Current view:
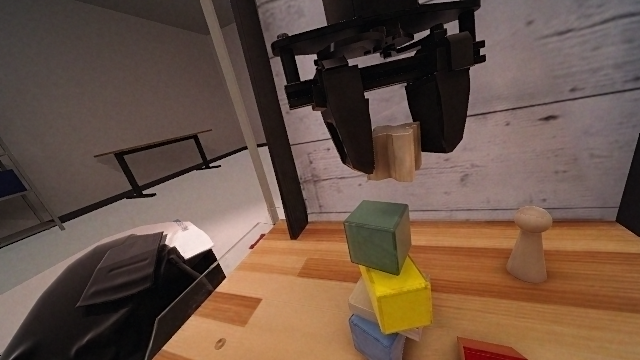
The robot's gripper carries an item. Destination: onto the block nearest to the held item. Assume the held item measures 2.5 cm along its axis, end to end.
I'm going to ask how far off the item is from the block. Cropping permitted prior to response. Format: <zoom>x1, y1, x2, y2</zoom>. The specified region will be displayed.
<zoom>350, 80, 510, 240</zoom>
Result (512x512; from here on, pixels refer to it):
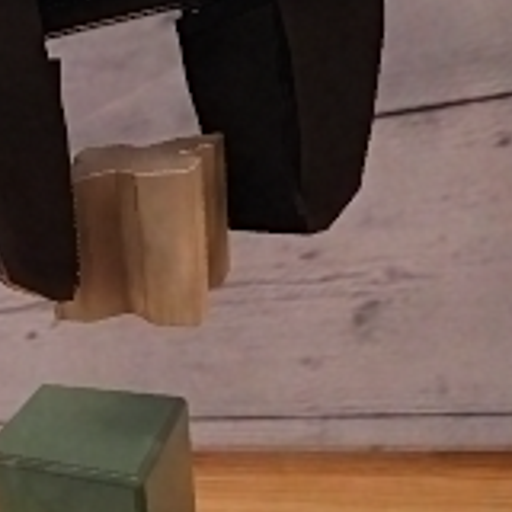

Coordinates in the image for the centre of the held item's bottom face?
(143, 295)

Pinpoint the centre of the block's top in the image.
(82, 422)

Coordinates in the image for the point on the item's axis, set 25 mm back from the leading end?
(129, 157)

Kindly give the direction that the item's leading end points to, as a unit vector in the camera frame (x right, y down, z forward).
[0.22, 0.91, 0.36]

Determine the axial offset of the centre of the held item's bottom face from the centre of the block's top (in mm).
19.3 mm

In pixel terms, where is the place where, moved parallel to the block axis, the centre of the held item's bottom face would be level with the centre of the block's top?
(153, 391)

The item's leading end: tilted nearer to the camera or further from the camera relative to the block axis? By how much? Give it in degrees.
further, 2 degrees

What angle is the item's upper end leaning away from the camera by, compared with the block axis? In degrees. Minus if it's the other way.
-2

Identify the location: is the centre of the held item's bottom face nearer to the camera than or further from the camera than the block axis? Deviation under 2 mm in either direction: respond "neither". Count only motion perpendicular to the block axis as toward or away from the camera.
further

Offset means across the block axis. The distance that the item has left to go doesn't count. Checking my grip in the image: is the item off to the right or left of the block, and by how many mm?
Right, 13.1 mm

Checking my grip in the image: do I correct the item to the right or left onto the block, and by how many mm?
Left, 13.1 mm

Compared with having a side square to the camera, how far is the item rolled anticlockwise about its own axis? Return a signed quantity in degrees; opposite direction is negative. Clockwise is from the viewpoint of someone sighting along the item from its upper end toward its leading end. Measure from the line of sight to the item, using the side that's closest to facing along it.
-18
